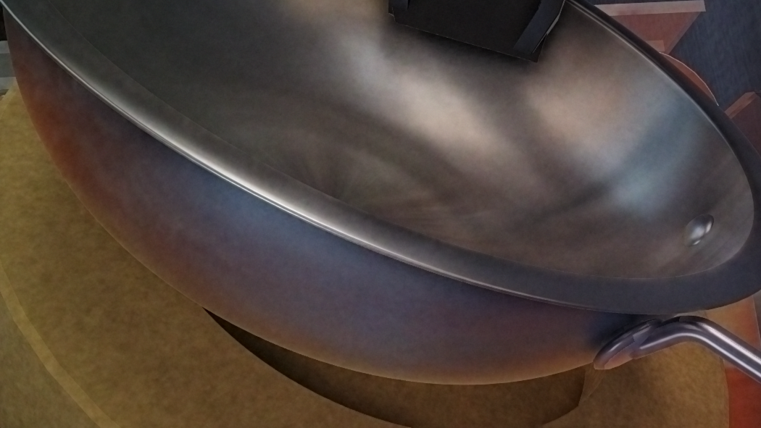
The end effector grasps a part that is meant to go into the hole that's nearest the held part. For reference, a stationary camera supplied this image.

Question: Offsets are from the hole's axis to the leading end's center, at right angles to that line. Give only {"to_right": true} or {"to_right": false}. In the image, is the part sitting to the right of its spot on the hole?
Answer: {"to_right": false}
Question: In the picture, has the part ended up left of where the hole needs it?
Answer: Yes
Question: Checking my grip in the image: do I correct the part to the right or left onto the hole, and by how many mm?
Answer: Right, 9.6 mm
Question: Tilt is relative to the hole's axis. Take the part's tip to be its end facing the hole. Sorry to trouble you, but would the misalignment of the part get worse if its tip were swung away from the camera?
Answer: No
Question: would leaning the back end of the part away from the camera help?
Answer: no
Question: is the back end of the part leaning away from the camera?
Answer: yes
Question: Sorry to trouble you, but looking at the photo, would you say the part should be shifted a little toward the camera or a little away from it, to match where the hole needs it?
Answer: away
